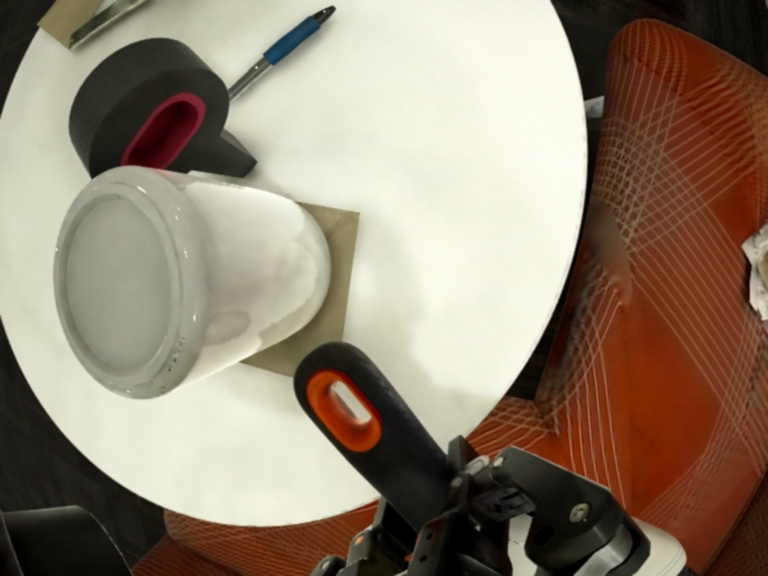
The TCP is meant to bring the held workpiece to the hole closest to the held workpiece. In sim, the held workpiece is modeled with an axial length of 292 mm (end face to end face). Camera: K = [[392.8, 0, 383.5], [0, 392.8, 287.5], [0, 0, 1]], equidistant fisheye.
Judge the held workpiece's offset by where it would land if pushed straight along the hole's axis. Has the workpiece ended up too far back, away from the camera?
Yes
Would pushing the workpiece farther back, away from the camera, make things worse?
Yes
